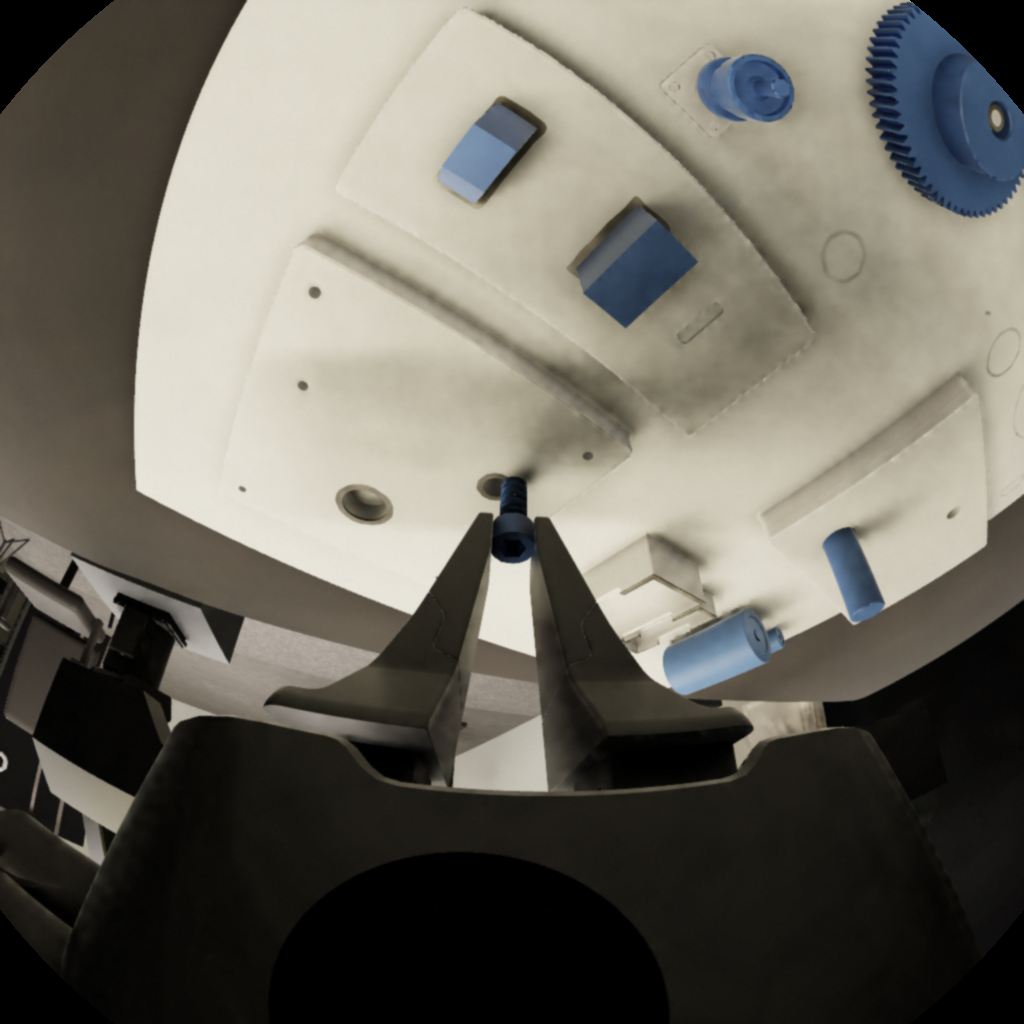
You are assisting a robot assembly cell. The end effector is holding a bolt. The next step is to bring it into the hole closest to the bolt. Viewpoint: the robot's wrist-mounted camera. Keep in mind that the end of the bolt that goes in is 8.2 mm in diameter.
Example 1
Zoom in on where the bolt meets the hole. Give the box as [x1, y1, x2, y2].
[440, 460, 560, 580]
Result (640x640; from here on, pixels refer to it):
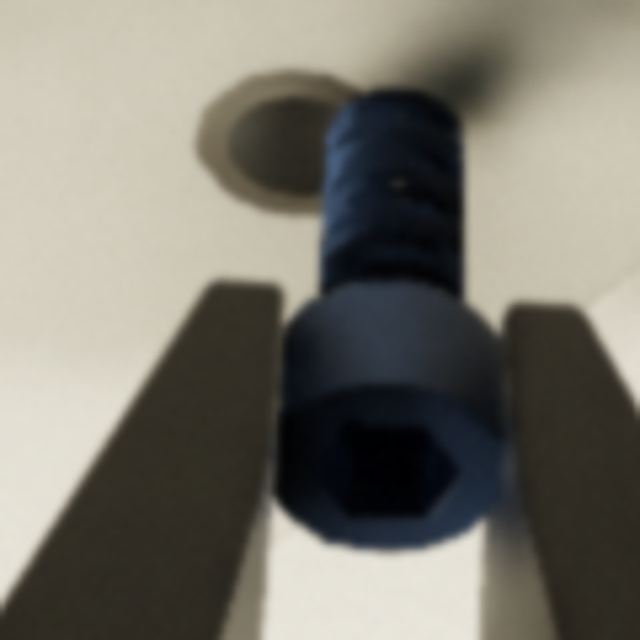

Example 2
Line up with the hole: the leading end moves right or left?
Left

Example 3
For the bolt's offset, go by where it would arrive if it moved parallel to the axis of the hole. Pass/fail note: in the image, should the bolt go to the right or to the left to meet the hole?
To the left

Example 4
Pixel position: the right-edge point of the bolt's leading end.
x=464, y=139

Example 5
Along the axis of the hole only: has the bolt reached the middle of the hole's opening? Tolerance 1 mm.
Yes

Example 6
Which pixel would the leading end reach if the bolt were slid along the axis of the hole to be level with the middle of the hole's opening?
x=395, y=123

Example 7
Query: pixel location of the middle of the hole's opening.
x=299, y=147

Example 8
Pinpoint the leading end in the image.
x=395, y=135

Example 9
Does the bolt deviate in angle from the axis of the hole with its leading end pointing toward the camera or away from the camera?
Away

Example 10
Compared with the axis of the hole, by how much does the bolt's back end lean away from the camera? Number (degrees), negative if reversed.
-8

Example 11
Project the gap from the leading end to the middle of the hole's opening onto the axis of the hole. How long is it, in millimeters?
1 mm

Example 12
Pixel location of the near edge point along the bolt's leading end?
x=399, y=79

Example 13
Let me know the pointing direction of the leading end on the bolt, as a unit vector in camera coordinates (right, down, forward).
[0.02, -0.66, 0.75]

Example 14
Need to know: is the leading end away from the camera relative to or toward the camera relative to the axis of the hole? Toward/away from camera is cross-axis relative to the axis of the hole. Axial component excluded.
Toward

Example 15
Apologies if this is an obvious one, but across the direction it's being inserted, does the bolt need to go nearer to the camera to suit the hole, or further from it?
further

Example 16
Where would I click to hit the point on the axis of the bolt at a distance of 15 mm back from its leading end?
x=391, y=301
